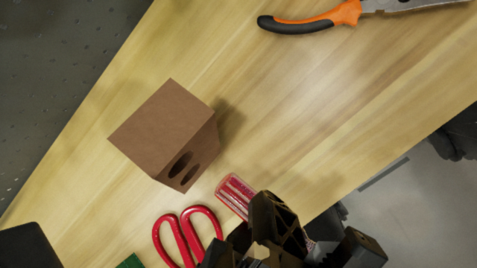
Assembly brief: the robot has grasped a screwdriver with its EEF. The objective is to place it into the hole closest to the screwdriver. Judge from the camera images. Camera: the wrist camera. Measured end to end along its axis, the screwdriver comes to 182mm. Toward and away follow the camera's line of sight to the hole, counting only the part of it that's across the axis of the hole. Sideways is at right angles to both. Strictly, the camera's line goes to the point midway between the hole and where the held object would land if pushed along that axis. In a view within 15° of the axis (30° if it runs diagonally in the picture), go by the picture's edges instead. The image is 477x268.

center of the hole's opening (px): x=181, y=164
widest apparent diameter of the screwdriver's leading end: 29 px
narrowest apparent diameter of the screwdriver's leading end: 7 px
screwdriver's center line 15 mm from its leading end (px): x=238, y=195
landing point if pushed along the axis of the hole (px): x=189, y=155
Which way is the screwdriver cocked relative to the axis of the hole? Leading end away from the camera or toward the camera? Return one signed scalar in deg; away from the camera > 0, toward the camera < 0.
+7
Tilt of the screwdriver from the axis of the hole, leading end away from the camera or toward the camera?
away
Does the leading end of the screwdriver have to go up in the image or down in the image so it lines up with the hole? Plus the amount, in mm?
8.8 mm down
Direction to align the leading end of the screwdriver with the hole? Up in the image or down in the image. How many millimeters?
8.8 mm down
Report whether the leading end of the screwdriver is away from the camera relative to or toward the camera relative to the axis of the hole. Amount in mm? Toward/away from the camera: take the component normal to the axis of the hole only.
Hard to tell from this view: somewhere between 3.0 mm toward and 8.0 mm away. I'd look again from closer, or from another side.
